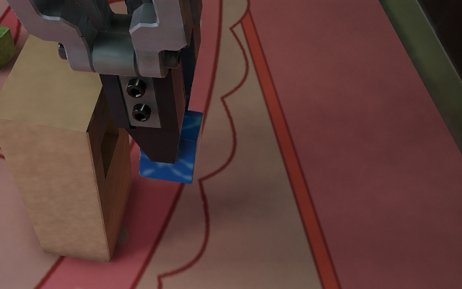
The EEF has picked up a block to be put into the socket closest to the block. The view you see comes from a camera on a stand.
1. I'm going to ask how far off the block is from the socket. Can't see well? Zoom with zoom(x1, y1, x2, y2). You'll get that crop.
zoom(80, 50, 230, 200)
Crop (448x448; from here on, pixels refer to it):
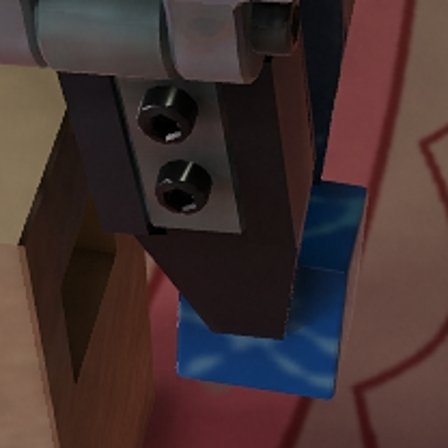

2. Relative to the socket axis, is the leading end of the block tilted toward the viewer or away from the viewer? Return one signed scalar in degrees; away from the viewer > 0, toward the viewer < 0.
+1

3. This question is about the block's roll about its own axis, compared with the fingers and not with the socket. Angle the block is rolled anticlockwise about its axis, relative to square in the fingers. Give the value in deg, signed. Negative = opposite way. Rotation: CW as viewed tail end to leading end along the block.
-17

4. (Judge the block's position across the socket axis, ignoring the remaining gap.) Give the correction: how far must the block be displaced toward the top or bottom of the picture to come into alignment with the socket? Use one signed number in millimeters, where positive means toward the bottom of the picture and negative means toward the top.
+2.2 mm

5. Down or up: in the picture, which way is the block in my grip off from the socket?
up

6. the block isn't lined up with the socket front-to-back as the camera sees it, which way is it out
forward, toward the camera

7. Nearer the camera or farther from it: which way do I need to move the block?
Farther from it.

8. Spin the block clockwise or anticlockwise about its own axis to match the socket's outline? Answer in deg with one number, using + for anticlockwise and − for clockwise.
+18

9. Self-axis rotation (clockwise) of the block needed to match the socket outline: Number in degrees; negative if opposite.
-18
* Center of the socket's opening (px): (90, 268)
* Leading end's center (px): (194, 268)
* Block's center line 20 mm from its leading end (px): (352, 292)
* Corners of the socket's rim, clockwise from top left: (106, 147), (116, 253), (75, 387), (60, 287)
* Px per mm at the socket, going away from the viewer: 1.6
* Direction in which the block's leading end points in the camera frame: [-0.99, -0.15, -0.01]
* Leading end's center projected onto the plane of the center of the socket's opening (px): (87, 251)
